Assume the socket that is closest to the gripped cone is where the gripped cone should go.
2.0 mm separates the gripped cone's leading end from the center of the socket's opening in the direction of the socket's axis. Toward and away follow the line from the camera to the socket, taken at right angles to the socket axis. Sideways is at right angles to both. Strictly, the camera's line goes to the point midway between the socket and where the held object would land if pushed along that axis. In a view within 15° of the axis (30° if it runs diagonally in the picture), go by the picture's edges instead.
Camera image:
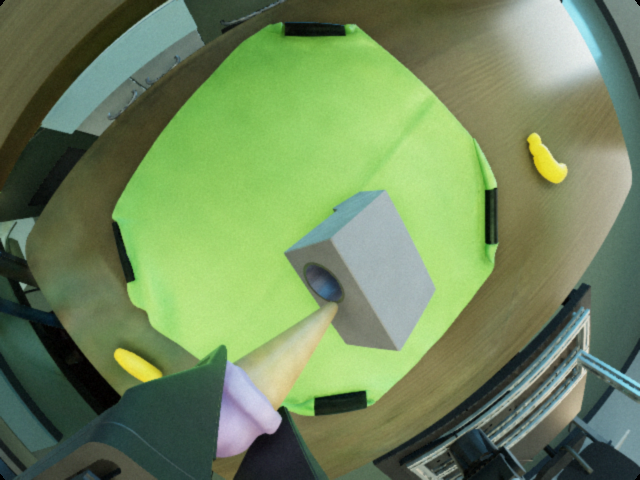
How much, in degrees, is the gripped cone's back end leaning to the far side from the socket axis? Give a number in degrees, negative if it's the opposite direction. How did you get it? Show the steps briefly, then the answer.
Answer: If it were straight, the gripped cone would be seen about 61° from end-on
It's seen about 66° from end-on
Its back end leans 66 - 61 = 5° to the far side, so its leading end points to the near side
Final answer: 5

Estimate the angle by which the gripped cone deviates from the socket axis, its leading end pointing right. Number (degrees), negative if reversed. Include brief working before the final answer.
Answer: Leading end at (335, 303)
50 mm back along its center line: (262, 377)
If it were straight, that would be at (264, 377)
The difference has a component of 0.8 px left
At about 2.33 px/mm, that's 0.8 / 2.33 = 0.3 mm
Its back end leans asin(0.3 / 50) = 0° that way
Final answer: 0

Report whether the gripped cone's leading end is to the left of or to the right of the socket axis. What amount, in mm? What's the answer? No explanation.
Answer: Right, 11.3 mm

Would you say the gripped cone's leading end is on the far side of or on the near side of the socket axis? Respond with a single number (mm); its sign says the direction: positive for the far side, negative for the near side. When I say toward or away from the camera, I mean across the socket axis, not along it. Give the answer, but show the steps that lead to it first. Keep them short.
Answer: Leading end at (335, 303), socket at (323, 283)
Gap along the axis ≈ 2.0 mm
Pushed straight in, it lands at (338, 300)
Its miss has a component of 2.3 px to the far side
Scale that way ≈ 1.01 px/mm
Offset = 2.3 / 1.01 = 2.3 mm
Final answer: 2.3
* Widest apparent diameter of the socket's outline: 45 px
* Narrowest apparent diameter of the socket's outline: 23 px
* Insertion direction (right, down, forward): [0.62, -0.52, 0.59]
